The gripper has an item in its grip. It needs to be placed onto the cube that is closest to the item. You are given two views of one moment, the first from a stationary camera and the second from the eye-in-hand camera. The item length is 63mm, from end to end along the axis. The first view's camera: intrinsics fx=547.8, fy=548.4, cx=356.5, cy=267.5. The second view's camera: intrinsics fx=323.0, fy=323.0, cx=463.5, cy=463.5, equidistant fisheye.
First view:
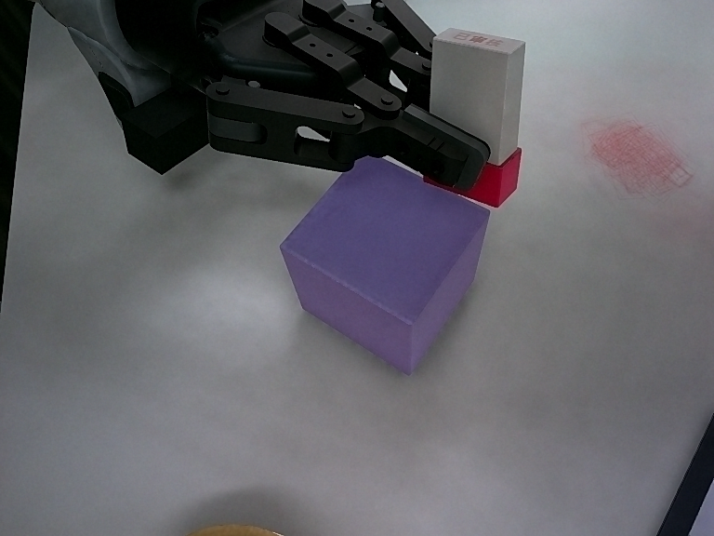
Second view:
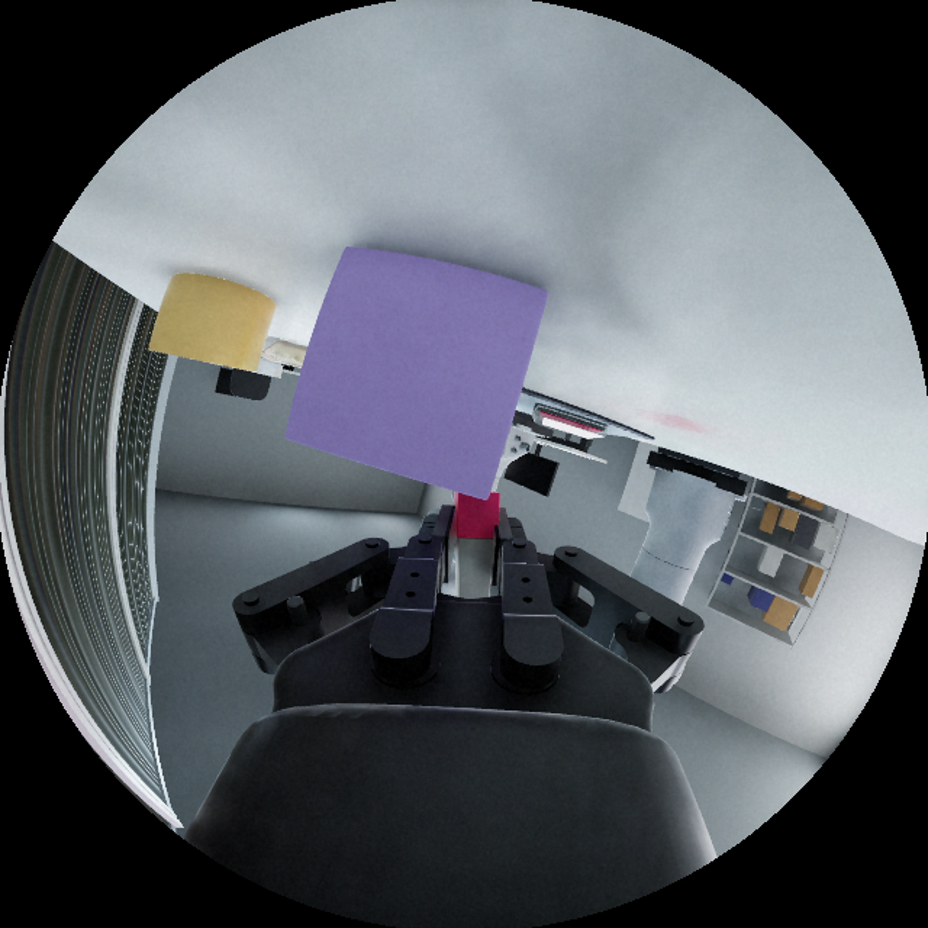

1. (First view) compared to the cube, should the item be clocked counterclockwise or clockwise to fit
counterclockwise
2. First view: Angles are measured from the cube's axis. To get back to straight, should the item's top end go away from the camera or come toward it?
Toward
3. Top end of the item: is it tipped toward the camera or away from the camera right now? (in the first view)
away
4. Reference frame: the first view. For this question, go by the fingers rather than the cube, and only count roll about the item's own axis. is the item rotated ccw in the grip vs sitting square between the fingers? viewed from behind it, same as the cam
no
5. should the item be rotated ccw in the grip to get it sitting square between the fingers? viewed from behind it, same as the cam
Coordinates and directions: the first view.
yes
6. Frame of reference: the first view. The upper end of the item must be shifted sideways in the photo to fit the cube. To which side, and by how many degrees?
Right, 3.1°
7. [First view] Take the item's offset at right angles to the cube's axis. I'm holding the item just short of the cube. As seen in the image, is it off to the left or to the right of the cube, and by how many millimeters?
To the right, 35.6 mm
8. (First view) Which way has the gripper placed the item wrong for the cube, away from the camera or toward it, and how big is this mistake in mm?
Away from the camera, 19.1 mm.
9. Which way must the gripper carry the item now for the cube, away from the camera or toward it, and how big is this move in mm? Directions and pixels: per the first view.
Toward the camera, 19.1 mm.
